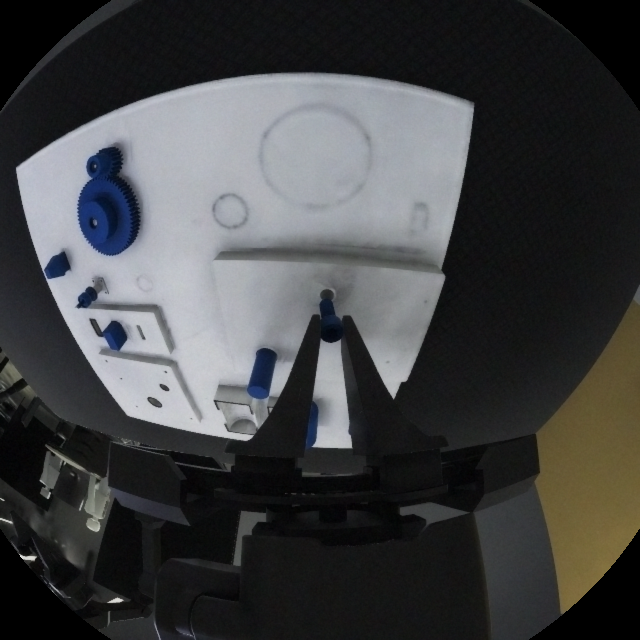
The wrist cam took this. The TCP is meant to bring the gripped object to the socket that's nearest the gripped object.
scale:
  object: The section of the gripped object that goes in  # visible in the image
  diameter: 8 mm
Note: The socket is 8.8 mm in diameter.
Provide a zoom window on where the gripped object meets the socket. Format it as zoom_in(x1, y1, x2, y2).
zoom_in(280, 250, 380, 350)
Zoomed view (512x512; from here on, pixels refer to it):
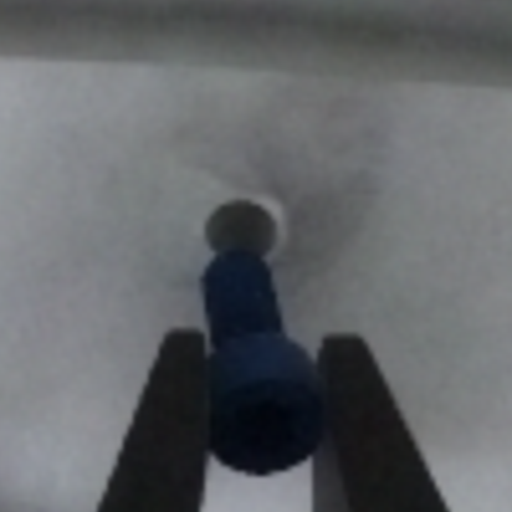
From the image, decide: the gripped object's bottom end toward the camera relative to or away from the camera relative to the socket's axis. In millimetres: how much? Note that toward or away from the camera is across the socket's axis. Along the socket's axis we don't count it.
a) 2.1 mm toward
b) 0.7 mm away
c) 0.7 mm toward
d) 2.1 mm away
a
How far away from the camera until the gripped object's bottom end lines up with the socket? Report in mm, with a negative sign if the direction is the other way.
2.1
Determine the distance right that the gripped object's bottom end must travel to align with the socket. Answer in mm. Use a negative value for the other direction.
0.6
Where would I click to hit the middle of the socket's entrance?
(241, 232)
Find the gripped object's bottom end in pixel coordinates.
(235, 276)
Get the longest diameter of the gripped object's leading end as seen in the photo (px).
70 px
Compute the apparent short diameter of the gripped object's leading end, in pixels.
58 px
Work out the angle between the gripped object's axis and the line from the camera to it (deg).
33°
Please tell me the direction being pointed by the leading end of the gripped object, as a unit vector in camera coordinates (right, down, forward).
[-0.09, -0.59, 0.80]
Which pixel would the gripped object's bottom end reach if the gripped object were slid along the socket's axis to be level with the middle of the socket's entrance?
(236, 218)
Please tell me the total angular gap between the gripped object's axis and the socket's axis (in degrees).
7°
